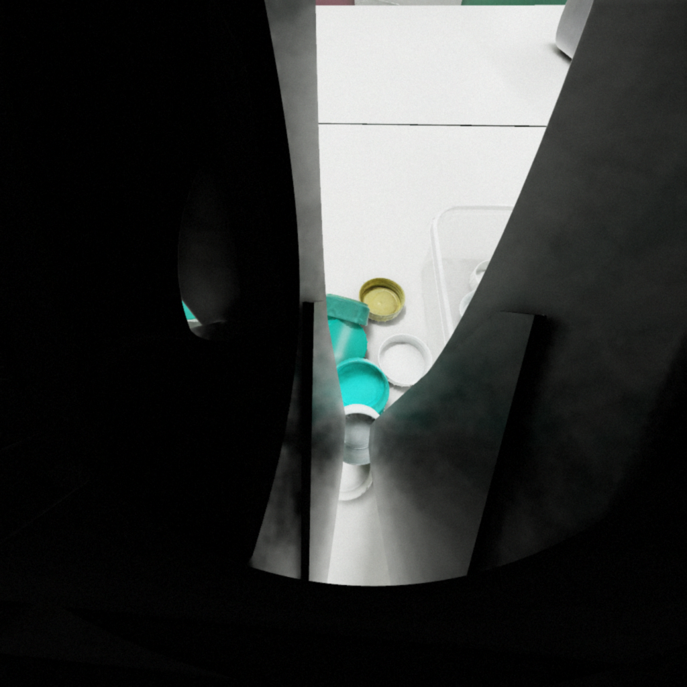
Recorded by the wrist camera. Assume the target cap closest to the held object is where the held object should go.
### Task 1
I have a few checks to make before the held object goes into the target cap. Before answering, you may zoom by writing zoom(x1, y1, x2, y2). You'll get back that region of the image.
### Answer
zoom(290, 330, 430, 470)
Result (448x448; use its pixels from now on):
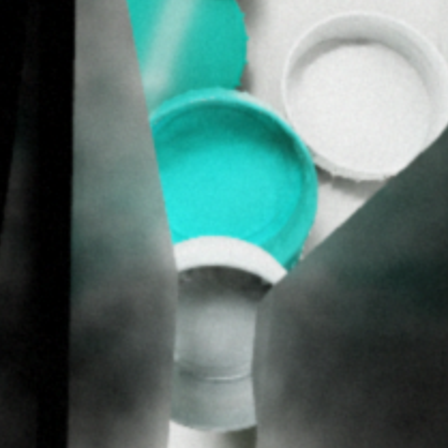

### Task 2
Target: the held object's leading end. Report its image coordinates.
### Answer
[215, 307]

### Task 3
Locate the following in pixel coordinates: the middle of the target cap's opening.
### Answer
[215, 197]

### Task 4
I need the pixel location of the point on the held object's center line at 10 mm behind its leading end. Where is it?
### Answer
[215, 348]

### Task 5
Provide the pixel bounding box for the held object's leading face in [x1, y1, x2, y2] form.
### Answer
[134, 231, 299, 380]

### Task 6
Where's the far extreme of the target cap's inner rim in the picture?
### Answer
[215, 286]

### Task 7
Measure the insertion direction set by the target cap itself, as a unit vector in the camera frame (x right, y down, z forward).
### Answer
[0.06, -0.21, 0.98]

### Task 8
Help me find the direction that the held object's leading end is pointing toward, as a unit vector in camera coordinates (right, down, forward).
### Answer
[0.07, -0.21, 0.98]

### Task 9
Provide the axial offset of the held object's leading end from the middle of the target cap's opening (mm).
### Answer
29.5 mm

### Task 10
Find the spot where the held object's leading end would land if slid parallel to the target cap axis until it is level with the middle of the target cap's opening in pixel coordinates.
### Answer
[215, 220]

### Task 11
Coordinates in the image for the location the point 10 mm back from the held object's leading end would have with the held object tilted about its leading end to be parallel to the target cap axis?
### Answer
[215, 349]

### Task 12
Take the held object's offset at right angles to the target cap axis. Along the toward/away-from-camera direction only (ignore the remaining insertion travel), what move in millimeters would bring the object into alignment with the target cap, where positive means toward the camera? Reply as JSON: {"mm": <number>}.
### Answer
{"mm": 5.0}

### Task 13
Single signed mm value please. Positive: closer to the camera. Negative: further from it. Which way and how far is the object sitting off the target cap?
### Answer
-5.0

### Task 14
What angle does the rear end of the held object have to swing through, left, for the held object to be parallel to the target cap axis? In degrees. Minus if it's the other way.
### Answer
-0.3

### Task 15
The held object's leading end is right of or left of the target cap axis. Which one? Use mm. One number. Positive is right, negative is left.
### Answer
0.1
